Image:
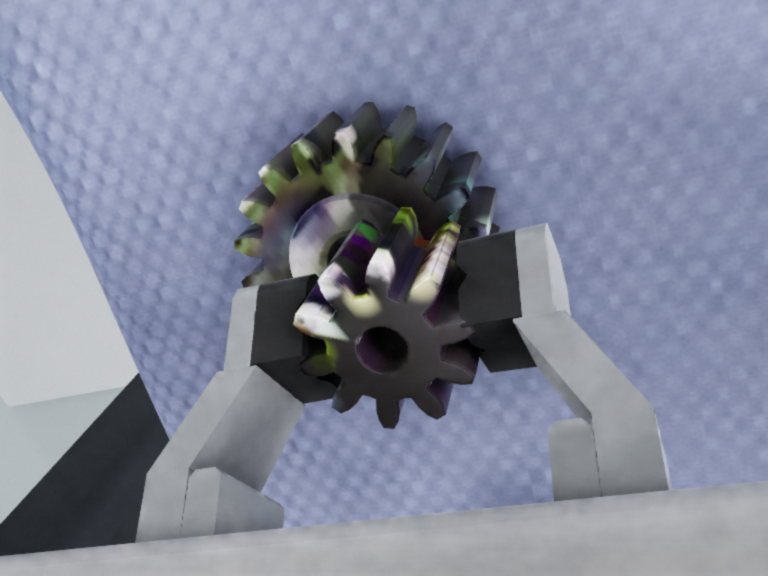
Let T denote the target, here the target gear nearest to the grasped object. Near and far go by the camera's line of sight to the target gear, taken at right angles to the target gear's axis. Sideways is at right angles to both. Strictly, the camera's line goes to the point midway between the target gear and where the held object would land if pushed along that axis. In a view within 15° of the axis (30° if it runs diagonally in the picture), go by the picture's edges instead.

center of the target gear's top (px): (356,265)
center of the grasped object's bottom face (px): (411,283)
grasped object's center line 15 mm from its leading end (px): (395,320)
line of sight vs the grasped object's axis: 27°
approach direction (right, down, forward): [0.20, -0.43, 0.88]
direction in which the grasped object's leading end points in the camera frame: [0.21, -0.42, 0.88]
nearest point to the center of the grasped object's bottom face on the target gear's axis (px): (352,271)
